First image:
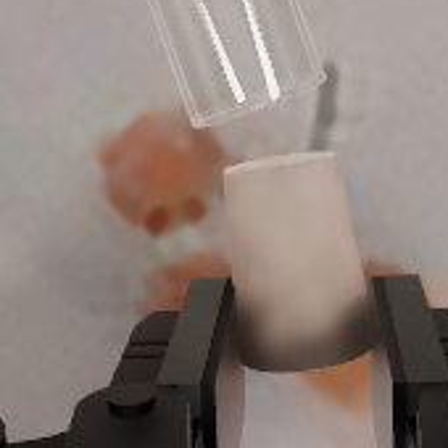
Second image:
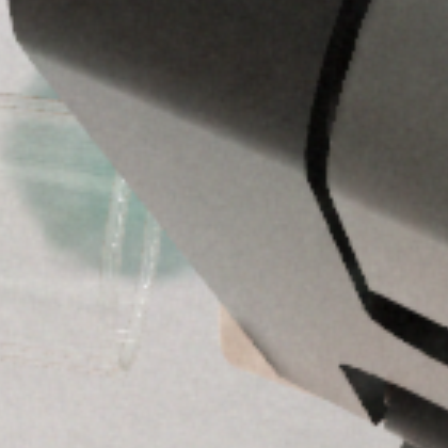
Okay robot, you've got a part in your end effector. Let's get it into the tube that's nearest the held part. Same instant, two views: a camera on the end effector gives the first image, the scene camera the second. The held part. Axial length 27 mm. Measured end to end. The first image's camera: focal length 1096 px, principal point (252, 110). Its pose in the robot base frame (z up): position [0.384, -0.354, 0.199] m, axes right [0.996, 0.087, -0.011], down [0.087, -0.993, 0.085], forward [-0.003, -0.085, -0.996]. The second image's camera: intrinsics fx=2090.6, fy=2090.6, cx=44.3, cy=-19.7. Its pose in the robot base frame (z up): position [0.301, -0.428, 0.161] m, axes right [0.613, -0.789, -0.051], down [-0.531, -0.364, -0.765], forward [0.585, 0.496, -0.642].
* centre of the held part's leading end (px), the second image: (254, 255)
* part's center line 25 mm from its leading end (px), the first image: (306, 337)
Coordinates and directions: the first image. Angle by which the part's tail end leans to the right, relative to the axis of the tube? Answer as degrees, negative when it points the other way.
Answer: -11
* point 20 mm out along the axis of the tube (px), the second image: (418, 281)
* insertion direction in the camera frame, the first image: [-0.34, -0.94, -0.07]
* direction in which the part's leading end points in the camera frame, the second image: [-0.91, -0.21, 0.36]
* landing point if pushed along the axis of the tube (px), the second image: (140, 240)
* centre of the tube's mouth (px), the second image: (141, 244)
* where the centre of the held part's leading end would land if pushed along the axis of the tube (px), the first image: (259, 104)
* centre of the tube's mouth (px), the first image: (260, 103)
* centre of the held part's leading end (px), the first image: (279, 160)
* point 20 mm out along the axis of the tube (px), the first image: (308, 238)
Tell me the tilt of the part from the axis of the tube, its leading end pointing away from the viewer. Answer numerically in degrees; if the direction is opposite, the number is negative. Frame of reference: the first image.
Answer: 1
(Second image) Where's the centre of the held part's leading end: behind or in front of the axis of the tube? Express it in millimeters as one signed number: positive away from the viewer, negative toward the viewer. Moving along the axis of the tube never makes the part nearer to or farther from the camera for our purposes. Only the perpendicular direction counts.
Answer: -0.5
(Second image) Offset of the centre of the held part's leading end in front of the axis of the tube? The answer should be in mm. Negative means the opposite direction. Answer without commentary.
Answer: 0.5
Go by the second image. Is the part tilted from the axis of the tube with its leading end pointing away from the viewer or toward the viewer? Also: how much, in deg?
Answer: away, 9 deg
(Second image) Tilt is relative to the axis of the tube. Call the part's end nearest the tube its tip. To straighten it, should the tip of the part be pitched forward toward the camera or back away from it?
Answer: The tip should be pitched forward toward the camera.
